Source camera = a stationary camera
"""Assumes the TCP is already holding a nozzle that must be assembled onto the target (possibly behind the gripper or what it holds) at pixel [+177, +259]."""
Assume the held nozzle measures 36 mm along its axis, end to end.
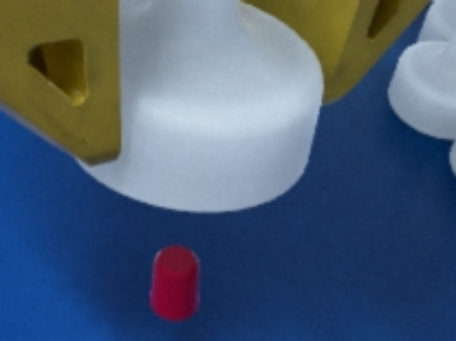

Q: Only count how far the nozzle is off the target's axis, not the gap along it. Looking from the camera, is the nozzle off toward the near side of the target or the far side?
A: Far side
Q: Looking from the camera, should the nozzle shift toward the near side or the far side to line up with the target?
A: Near side
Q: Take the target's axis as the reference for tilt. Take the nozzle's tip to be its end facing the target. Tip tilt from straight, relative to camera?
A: 6° toward the camera.
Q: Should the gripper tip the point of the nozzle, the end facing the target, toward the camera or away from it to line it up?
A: Away from it
